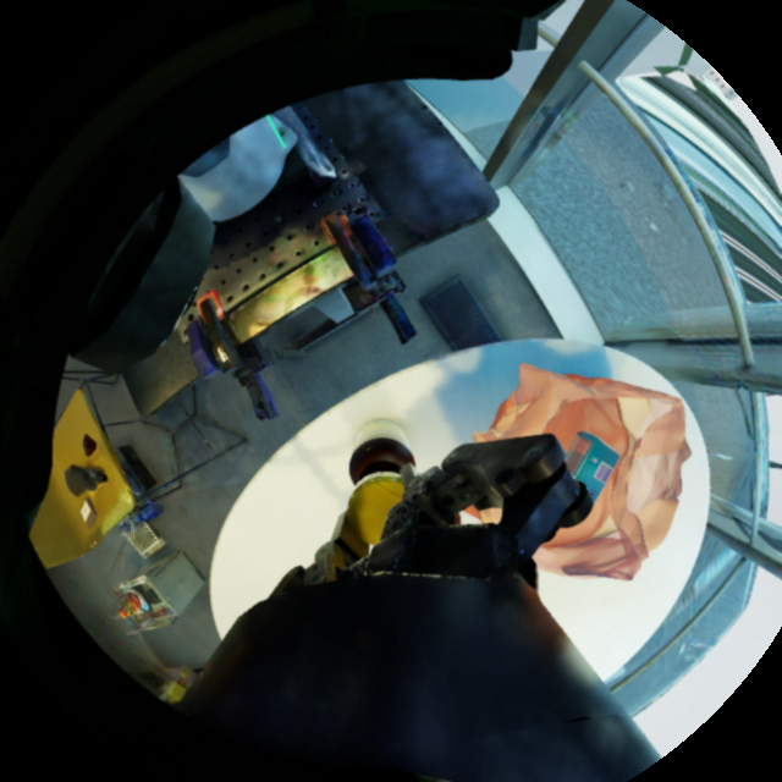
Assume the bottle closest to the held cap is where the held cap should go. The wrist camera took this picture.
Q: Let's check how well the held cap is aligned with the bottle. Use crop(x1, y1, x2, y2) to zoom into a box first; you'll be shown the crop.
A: crop(320, 410, 460, 550)
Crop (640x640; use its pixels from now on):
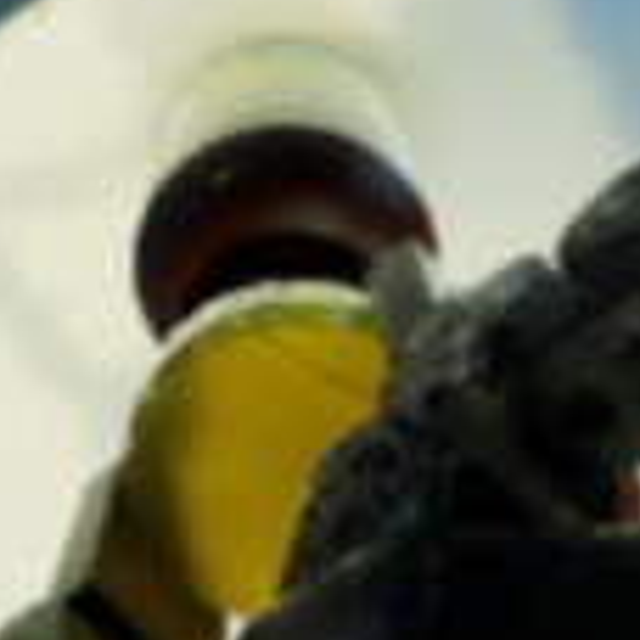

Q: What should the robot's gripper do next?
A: Tilt the held cap's rear end 6° farther from the camera, pivoting on its leading end. Then guide it straight on.
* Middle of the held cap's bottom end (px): (297, 433)
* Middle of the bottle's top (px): (289, 337)
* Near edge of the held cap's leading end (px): (290, 280)
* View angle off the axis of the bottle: 23°
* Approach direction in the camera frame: [-0.04, -0.11, 0.99]
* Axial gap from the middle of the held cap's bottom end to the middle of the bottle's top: 30.1 mm
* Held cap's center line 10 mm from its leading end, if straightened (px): (299, 471)
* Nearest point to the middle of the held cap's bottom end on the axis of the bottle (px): (293, 431)
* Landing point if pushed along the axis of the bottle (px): (292, 339)
